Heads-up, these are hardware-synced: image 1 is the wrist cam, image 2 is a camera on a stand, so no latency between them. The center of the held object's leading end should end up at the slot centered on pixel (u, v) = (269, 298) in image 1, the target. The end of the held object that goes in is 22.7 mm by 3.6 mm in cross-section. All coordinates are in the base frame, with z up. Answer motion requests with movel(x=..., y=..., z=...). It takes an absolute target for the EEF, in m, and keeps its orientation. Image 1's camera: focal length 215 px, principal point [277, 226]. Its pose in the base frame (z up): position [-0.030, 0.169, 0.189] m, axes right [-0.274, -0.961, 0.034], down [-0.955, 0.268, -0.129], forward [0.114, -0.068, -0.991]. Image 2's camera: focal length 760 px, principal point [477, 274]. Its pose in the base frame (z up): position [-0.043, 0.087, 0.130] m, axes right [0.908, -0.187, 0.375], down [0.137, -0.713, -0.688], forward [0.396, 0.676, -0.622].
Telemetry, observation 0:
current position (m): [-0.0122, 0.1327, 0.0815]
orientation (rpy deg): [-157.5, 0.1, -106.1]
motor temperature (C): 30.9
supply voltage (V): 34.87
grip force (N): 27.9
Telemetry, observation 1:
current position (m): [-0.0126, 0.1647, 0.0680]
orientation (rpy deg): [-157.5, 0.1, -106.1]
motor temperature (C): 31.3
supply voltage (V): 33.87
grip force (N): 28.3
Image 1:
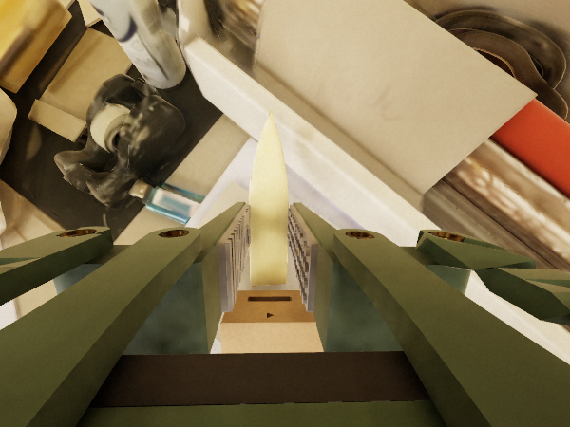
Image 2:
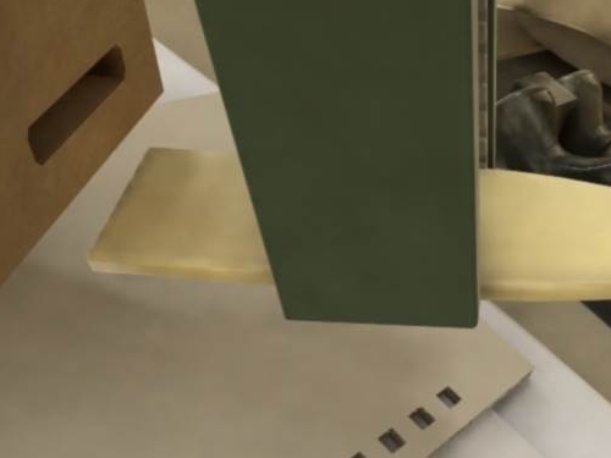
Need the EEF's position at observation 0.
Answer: [-0.0122, 0.1327, 0.0815]
